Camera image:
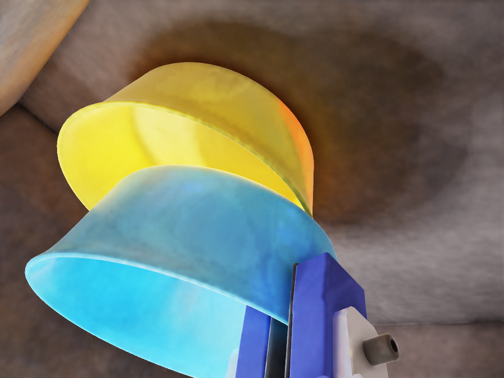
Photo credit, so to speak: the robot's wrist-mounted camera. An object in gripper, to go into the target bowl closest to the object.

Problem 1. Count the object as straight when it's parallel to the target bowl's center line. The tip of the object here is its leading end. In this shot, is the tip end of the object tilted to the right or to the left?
It's tilted to the left.
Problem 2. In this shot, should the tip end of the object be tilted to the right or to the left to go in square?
It should be tilted to the right.
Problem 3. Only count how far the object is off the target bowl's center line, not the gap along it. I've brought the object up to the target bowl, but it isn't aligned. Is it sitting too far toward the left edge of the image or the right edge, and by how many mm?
The right edge, 20 mm
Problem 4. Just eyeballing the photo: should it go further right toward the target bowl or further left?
It should go further left.
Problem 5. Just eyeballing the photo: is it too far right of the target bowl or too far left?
It's too far right.
